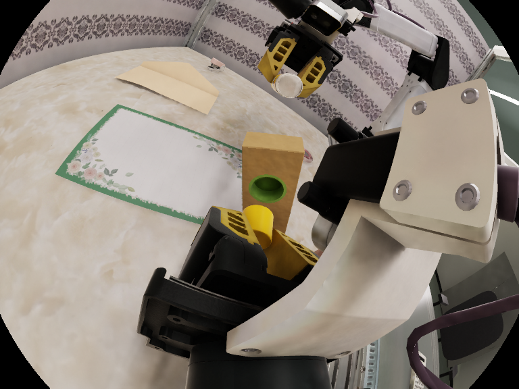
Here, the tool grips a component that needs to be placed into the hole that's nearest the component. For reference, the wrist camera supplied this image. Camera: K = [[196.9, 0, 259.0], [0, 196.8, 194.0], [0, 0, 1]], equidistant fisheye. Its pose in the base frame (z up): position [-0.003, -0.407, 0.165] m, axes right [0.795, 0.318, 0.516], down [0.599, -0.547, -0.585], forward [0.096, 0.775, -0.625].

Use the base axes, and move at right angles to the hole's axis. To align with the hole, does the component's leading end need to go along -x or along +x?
+x
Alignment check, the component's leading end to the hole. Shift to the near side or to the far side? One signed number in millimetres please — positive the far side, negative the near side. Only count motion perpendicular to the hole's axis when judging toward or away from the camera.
2.5
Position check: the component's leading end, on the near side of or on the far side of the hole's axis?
near side
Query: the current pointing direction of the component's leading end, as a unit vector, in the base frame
[-0.23, 0.97, -0.06]
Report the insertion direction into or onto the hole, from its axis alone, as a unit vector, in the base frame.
[-0.26, 0.96, 0.00]
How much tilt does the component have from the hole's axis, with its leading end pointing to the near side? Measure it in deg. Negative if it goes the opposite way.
-4
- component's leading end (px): (257, 216)
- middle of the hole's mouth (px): (267, 189)
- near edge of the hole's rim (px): (269, 177)
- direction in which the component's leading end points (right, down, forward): [0.10, -0.64, 0.77]
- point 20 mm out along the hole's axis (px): (265, 205)
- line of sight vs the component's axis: 46°
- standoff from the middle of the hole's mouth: 35.7 mm
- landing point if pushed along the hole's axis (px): (261, 187)
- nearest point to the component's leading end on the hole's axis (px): (264, 219)
